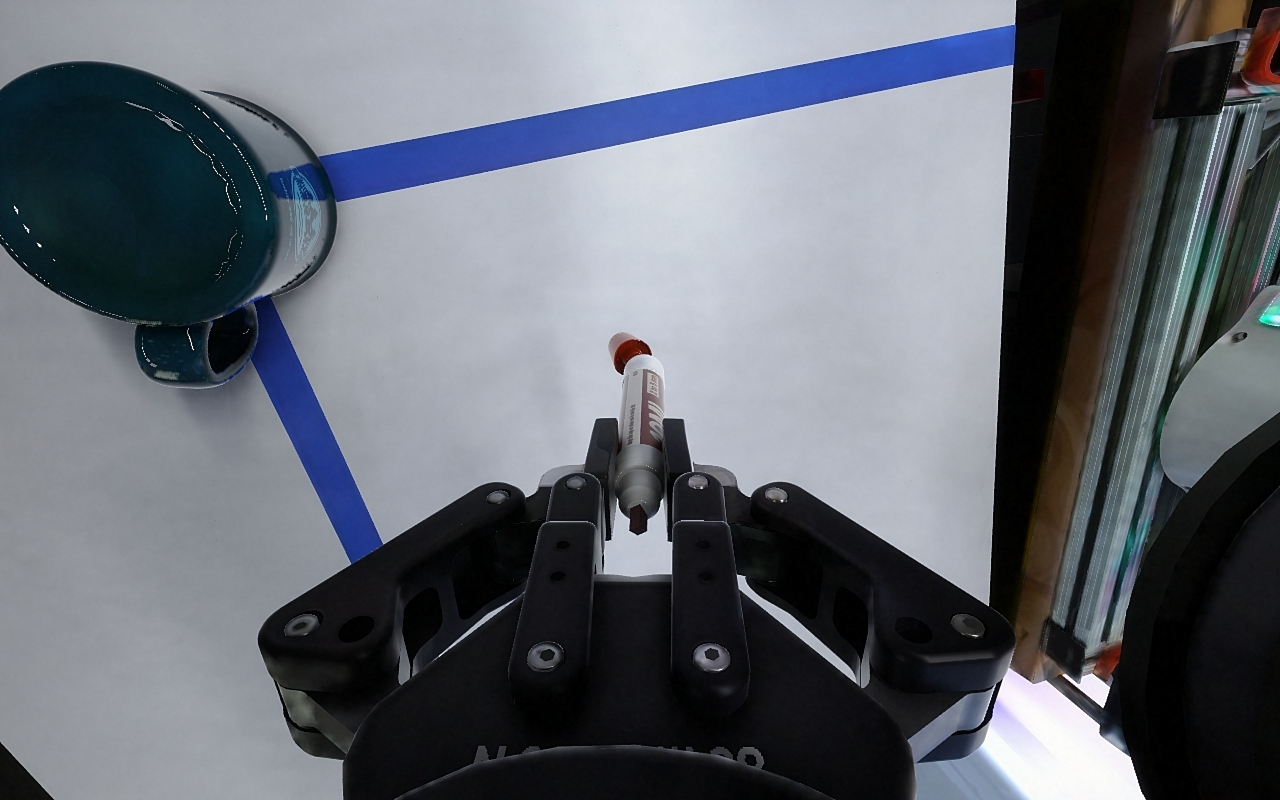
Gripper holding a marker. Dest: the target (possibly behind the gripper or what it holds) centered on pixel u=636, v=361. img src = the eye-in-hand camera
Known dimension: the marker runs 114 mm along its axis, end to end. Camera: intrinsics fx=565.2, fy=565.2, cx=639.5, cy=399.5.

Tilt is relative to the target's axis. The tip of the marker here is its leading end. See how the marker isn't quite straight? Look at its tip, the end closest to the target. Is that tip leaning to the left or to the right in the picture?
Right

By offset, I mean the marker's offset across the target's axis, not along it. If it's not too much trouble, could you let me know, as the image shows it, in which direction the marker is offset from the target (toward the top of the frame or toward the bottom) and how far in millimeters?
Toward the bottom of the frame, 3 mm

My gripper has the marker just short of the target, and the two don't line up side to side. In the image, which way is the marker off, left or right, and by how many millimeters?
Right, 1 mm

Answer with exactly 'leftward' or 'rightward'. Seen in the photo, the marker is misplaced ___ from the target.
rightward

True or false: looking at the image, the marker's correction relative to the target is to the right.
False

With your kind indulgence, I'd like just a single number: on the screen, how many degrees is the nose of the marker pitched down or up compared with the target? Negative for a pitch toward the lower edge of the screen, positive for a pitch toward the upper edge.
+4.4°
